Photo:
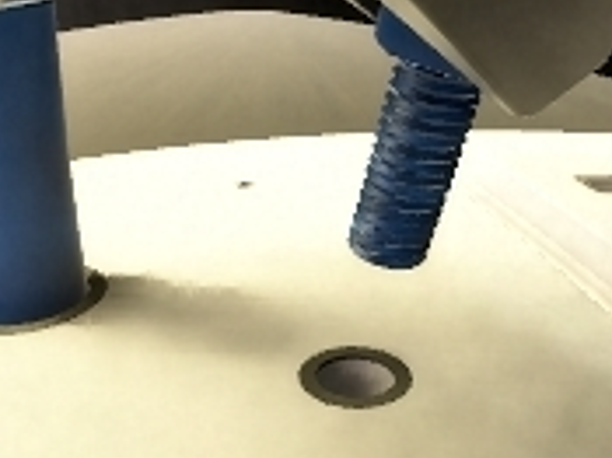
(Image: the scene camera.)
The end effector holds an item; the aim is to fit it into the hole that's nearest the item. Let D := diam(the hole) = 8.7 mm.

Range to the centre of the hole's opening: 8.3 cm
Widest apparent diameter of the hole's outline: 80 px
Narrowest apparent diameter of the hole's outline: 43 px
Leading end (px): (386, 247)
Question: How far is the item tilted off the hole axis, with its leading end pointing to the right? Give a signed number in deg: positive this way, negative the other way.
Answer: -12
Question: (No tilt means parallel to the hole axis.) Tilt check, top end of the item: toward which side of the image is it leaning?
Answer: Right
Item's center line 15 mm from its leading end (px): (428, 110)
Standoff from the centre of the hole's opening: 15.8 mm
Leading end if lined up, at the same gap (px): (360, 242)
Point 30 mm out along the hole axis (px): (365, 103)
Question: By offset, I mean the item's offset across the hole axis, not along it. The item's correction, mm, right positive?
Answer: -2.6 mm
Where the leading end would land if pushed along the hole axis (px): (379, 381)
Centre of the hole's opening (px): (355, 375)
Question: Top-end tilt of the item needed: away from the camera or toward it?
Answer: The top end needs tilting 8° away from the camera.
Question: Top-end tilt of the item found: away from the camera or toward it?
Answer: The top end is tilted 8° toward the camera.
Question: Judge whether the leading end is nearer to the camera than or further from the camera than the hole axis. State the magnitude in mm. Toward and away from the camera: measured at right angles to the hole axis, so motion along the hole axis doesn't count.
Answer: 0.9 mm nearer
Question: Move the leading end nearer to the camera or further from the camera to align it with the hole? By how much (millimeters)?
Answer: 0.9 mm further
